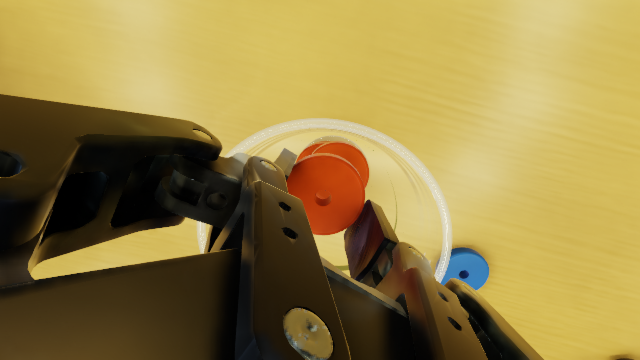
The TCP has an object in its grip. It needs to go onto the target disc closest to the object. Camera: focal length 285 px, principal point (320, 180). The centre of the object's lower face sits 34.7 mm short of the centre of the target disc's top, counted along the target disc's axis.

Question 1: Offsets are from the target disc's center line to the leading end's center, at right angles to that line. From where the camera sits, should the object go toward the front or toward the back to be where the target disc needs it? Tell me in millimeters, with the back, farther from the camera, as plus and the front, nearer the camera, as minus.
+1.3 mm
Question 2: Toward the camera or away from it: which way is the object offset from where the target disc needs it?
Toward
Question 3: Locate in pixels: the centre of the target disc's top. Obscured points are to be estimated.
(337, 174)
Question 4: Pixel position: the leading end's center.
(322, 191)
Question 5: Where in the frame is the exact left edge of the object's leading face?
(283, 186)
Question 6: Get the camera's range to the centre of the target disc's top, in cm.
16.9 cm
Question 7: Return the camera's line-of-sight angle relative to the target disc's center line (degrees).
17
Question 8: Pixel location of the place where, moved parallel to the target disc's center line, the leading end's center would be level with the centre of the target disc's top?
(327, 171)
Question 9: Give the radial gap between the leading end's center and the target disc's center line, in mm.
6.3
